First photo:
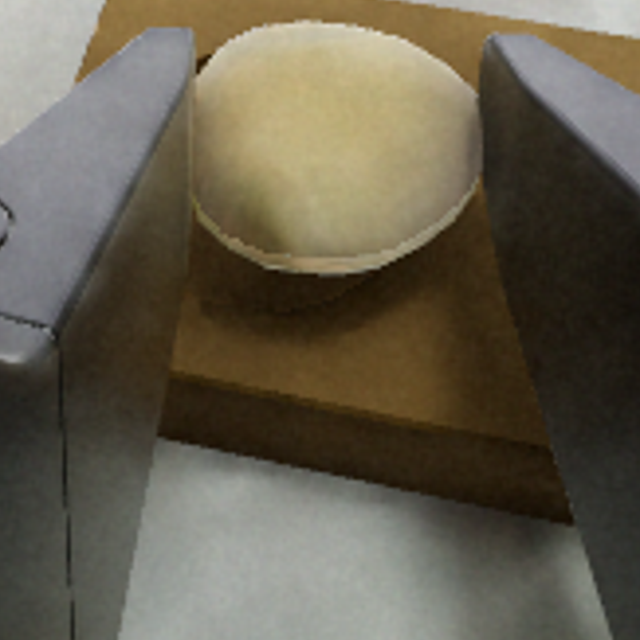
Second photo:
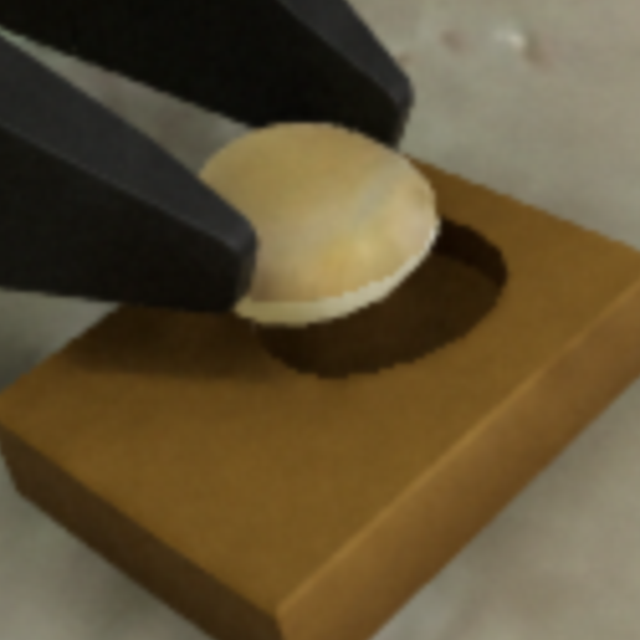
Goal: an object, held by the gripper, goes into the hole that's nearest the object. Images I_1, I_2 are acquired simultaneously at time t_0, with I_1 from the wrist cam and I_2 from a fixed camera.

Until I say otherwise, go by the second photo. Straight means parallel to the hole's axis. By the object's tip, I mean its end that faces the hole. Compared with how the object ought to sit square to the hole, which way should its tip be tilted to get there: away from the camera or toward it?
Toward it

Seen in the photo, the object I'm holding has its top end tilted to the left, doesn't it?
No

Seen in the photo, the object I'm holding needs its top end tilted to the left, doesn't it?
Yes

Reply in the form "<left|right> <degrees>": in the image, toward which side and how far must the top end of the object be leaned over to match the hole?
left 6

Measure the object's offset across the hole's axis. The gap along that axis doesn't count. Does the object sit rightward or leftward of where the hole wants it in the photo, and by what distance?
Leftward, 6 mm

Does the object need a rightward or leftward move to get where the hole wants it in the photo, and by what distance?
Rightward, 6 mm

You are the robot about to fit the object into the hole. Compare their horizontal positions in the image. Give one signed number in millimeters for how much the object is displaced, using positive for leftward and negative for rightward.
+6 mm
